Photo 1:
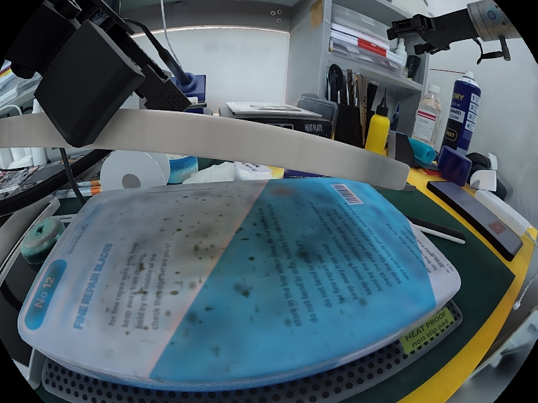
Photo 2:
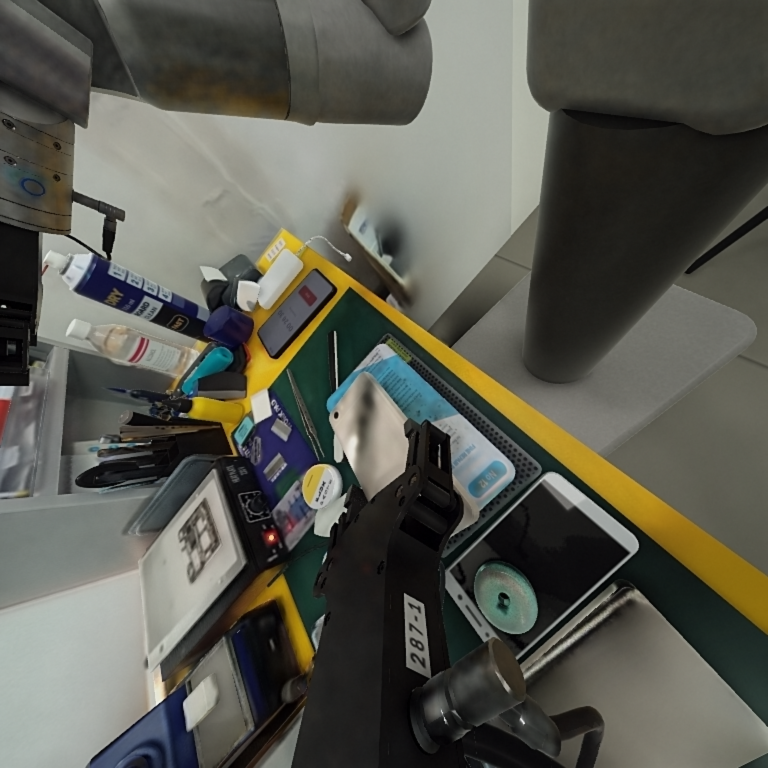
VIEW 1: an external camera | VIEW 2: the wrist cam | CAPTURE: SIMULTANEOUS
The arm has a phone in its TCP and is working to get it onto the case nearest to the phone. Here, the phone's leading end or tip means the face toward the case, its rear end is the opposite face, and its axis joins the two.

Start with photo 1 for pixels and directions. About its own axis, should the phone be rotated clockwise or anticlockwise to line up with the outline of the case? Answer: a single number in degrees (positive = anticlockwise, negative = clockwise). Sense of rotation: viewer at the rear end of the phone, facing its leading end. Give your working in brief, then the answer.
Across its leading end, its midline runs from (35, 133) to (359, 169)
Matched to the case, that would run from (34, 134) to (359, 168)
So it's rolled about 0°
=> 0
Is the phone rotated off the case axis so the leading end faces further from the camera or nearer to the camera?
nearer
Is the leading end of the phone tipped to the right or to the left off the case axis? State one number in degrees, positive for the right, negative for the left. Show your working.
Leading end at (180, 138)
10 mm back along its center line: (184, 110)
If it were straight, that would be at (179, 110)
The difference has a component of 5.4 px to the right
At about 2.86 px/mm, that's 5.4 / 2.86 = 1.9 mm
Its rear end leans asin(1.9 / 10) = 11° that way, so its leading end points to the left
=> -11
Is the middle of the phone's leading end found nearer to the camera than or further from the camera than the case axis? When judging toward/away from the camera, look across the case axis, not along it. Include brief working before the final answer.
Photo 1: leading end at (180, 138), case at (236, 238)
Photo 2: leading end at (387, 452), case at (400, 430)
Let g be the gap along the axis, d the offset away from photo 1's camera, and s the offset to the right in photo 1
s ≈ -17.0 mm
In photo 1 it looks 34.6 mm out along the axis: 0.74 g + 0.66 d + 0.09 s = 34.6
In photo 2 it looks 19.5 mm across the axis (down is positive): 0.88 d - 0.47 s = 19.5
Solving: g = 37.2 mm, d = 13.1 mm
=> further
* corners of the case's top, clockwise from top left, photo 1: (95, 190), (360, 176), (469, 282), (9, 332)
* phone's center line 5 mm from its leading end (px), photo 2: (383, 451)
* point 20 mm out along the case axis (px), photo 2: (392, 428)
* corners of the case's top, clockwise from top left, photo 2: (381, 339), (523, 473), (427, 558), (323, 403)
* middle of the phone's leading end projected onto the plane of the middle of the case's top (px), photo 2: (404, 453)
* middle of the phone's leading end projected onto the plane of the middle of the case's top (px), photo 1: (192, 223)
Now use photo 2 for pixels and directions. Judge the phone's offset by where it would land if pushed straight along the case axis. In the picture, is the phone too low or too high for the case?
It's too low in the picture.
